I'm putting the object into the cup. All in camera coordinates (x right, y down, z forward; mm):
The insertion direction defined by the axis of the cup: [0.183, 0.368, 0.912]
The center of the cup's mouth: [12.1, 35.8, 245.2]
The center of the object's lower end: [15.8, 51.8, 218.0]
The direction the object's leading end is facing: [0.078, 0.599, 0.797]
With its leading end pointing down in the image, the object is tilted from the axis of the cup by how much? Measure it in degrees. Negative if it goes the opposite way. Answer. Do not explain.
+15
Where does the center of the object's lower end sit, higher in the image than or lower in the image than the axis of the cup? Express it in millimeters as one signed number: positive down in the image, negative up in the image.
+25
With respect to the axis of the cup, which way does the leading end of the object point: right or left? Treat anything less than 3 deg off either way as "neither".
Left
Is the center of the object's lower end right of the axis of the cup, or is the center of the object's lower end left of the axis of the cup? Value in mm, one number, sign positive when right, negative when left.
+7
